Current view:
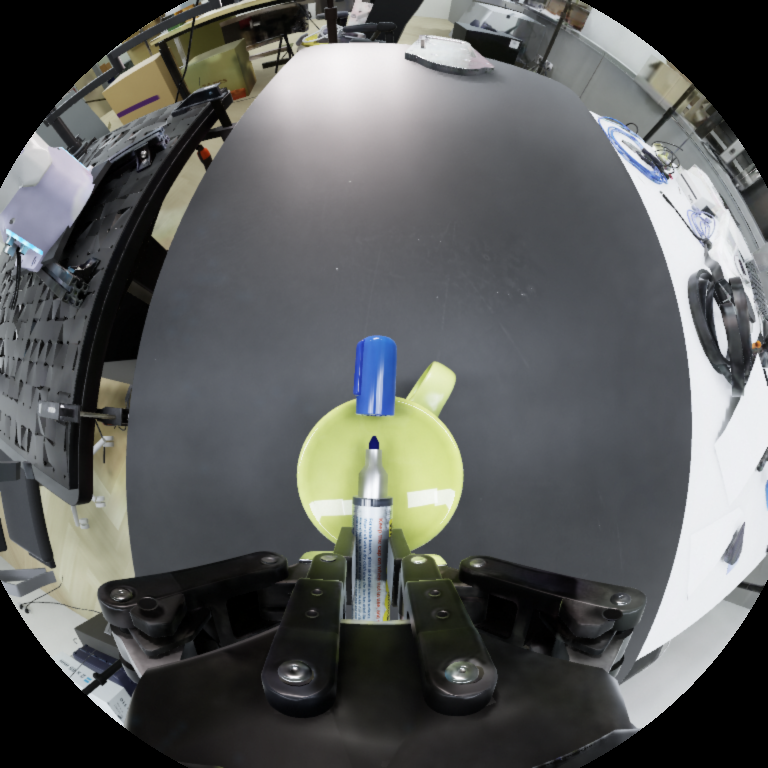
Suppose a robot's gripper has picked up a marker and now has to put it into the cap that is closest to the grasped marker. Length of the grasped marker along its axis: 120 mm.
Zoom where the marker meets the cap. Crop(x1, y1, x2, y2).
crop(320, 390, 420, 490)
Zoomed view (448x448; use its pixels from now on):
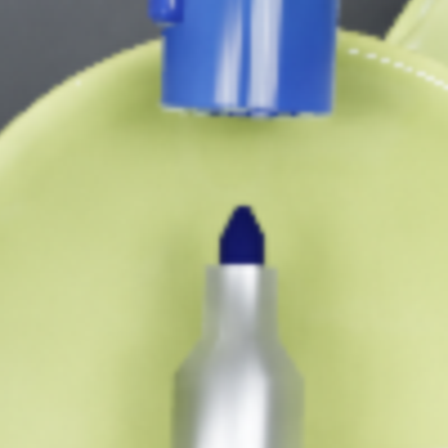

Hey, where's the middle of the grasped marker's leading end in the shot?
(243, 204)

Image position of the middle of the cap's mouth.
(246, 113)

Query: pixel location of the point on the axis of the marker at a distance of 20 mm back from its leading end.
(238, 404)

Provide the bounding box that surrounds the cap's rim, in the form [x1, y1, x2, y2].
[182, 109, 310, 117]

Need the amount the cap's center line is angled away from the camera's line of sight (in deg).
87°

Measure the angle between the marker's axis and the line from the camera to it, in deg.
85°

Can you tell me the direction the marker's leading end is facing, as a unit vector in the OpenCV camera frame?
[0.02, -0.96, 0.26]

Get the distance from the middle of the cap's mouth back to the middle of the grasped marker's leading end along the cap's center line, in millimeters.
9 mm

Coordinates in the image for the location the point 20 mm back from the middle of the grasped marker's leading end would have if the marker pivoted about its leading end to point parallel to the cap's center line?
(234, 401)
